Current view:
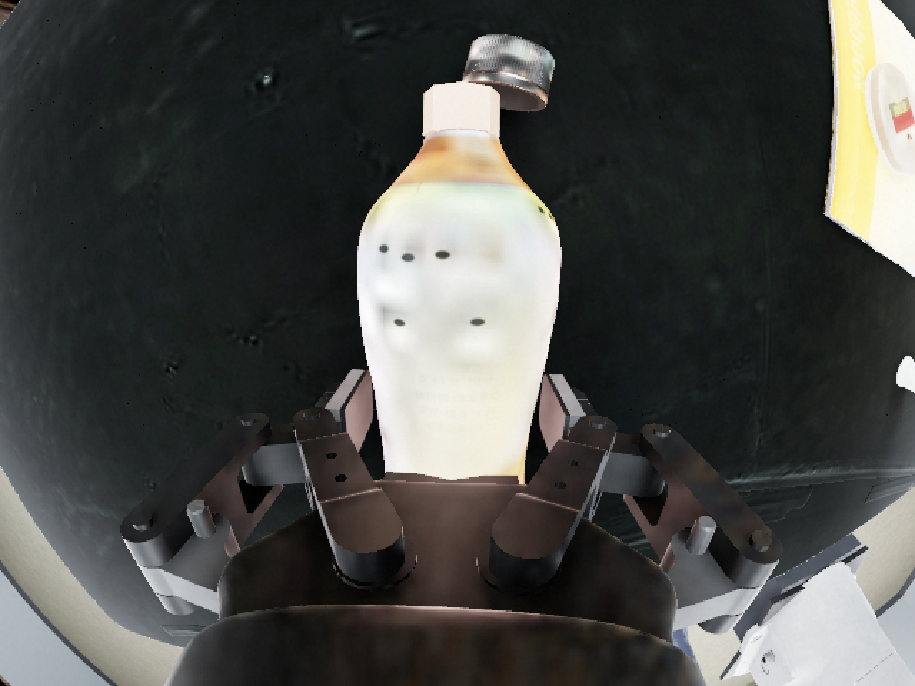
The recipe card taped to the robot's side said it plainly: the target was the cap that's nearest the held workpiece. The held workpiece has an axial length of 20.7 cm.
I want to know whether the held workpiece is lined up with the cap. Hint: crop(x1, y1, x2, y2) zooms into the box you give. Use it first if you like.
crop(310, 20, 680, 390)
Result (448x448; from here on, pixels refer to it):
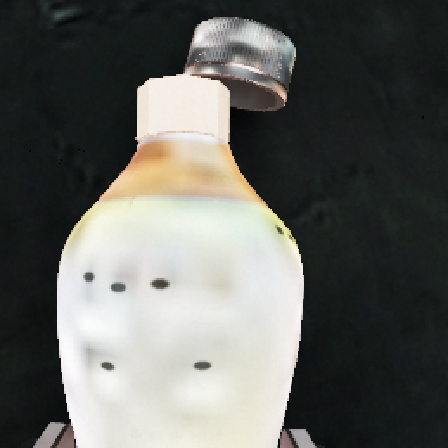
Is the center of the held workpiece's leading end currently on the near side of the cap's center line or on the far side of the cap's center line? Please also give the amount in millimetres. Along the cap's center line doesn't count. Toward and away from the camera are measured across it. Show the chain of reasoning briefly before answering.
Leading end at (183, 89), cap at (233, 92)
Gap along the axis ≈ 4.8 mm
Pushed straight in, it lands at (187, 74)
Its miss has a component of 8.5 px to the near side
Scale that way ≈ 1.01 px/mm
Offset = 8.5 / 1.01 = 8.4 mm
Answer: Near side, 8.4 mm
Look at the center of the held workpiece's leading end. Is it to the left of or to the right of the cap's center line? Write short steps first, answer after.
Leading end at (183, 89), cap at (233, 92)
Gap along the axis ≈ 4.8 mm
Pushed straight in, it lands at (187, 74)
Its miss has a component of 49.3 px left
Scale that way ≈ 3.52 px/mm
Offset = 49.3 / 3.52 = 14.0 mm
Answer: Left
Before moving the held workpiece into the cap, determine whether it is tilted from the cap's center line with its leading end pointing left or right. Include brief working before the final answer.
Leading end at (183, 89)
50 mm back along its center line: (180, 263)
If it were straight, that would be at (145, 259)
The difference has a component of 34.8 px right
At about 3.61 px/mm, that's 34.8 / 3.61 = 9.6 mm
Its back end leans asin(9.6 / 50) = 11° that way, so its leading end points left
Answer: Left
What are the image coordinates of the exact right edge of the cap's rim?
(277, 104)
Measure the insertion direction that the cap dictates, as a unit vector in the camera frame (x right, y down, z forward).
[0.21, -0.93, -0.31]
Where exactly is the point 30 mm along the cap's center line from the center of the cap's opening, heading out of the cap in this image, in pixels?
(211, 186)
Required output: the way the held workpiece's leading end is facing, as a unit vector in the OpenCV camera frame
[0.02, -0.95, -0.31]
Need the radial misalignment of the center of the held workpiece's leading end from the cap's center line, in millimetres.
16.3 mm
